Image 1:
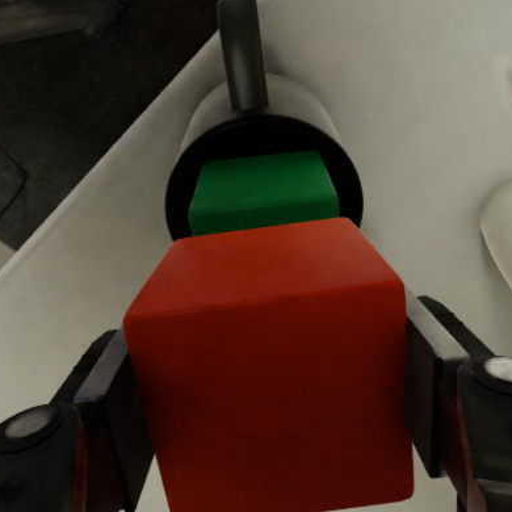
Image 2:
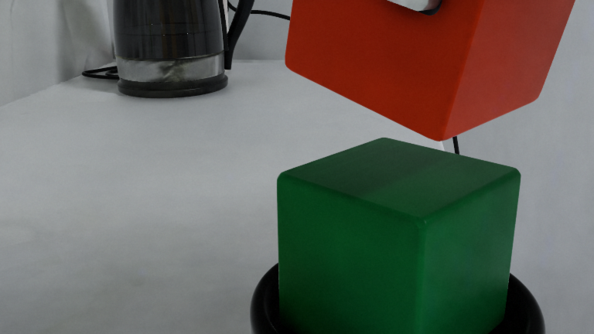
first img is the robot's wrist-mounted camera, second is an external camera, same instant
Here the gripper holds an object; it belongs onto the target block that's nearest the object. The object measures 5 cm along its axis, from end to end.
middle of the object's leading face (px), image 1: (272, 305)
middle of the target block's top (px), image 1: (270, 267)
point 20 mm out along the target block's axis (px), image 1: (273, 303)
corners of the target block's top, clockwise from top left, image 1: (186, 212), (339, 196), (342, 314), (212, 328)
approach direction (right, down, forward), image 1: [-0.05, -0.50, 0.87]
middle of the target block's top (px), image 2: (399, 170)
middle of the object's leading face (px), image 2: (412, 84)
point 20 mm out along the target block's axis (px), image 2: (401, 99)
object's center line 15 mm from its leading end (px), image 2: (426, 29)
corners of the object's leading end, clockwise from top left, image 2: (281, 67), (394, 43), (538, 101), (439, 145)
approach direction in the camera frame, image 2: [0.02, 0.94, 0.33]
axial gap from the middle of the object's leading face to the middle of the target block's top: 24.6 mm
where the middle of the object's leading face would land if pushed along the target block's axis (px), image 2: (408, 172)
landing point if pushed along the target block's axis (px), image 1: (269, 260)

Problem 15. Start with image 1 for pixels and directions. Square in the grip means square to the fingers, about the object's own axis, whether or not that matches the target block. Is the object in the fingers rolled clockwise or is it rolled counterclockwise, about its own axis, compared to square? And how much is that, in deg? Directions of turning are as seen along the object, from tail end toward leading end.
counterclockwise, 1.4°

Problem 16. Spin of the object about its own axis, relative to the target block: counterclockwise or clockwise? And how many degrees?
counterclockwise, 1.2°

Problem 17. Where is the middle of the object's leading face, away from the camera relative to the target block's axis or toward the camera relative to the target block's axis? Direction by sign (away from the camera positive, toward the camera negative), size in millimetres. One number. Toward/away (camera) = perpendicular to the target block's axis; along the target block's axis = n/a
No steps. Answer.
-3.2

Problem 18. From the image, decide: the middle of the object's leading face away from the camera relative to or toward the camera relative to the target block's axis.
toward

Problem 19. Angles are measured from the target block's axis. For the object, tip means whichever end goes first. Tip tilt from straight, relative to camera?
13.7° away from the camera.

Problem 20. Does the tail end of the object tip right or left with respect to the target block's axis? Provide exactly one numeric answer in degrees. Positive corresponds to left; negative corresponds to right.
0.0

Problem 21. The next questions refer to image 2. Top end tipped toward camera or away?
toward

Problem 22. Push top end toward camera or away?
away
